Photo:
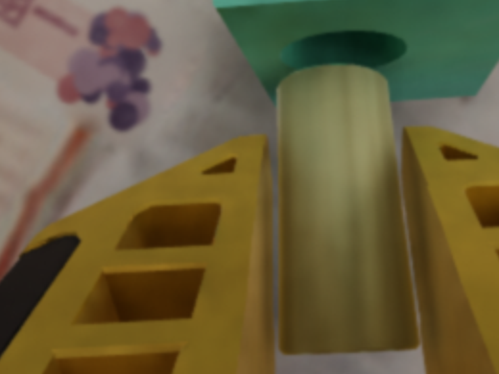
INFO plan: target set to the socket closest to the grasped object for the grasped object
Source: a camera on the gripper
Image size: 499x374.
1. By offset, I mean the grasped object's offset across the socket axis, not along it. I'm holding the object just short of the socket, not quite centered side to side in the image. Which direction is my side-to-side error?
Leftward.
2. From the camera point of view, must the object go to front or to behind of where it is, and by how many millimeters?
To front, 11.1 mm
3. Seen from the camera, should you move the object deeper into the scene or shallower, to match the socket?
Shallower
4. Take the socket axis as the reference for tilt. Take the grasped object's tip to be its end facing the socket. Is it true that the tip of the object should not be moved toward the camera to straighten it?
No
